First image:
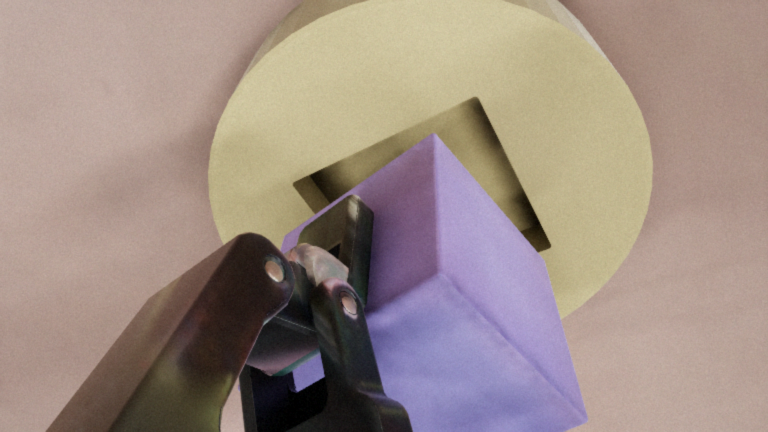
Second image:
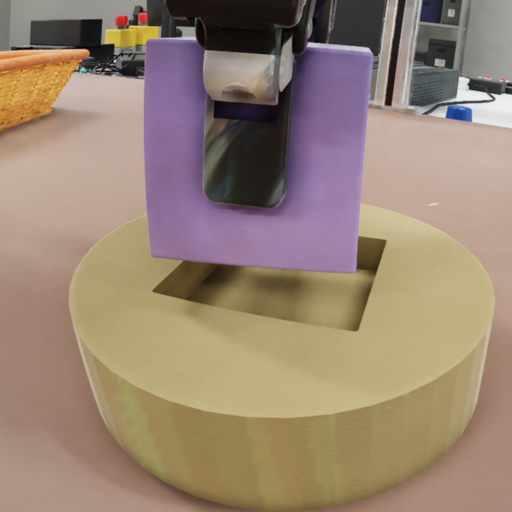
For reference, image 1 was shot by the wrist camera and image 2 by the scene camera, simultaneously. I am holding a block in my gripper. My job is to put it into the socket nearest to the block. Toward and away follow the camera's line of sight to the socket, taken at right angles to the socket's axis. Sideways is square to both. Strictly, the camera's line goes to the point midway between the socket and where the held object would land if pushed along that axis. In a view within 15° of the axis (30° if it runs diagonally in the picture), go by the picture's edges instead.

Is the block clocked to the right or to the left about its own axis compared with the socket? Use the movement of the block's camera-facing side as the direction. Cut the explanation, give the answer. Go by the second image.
right
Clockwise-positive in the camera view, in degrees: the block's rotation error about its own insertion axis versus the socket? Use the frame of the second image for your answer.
-11°
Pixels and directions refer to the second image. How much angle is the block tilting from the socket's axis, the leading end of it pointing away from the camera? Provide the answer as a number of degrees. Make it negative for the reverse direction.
-1
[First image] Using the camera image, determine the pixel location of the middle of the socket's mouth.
(425, 216)
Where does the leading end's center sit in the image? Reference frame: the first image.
(414, 247)
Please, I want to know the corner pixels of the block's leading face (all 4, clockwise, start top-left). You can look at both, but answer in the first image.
(283, 235), (433, 130), (545, 260), (399, 337)
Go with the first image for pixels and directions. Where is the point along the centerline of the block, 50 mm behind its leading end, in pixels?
(413, 371)
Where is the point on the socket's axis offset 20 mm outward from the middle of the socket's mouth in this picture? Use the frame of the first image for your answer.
(427, 254)
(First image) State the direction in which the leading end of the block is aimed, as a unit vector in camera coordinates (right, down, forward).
[0.05, -0.58, 0.81]
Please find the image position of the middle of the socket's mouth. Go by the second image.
(280, 264)
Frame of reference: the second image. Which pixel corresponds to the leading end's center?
(266, 228)
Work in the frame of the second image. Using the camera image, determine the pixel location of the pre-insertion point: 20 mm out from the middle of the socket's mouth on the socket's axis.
(280, 209)
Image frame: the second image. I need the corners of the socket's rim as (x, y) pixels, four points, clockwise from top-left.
(150, 291), (232, 217), (387, 239), (357, 331)
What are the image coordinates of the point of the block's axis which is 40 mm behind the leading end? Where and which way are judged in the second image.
(269, 108)
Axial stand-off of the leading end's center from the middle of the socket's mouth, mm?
13 mm
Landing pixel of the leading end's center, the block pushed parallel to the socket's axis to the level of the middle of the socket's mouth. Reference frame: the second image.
(266, 263)
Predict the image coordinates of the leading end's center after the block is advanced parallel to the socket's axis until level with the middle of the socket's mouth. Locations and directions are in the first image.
(414, 223)
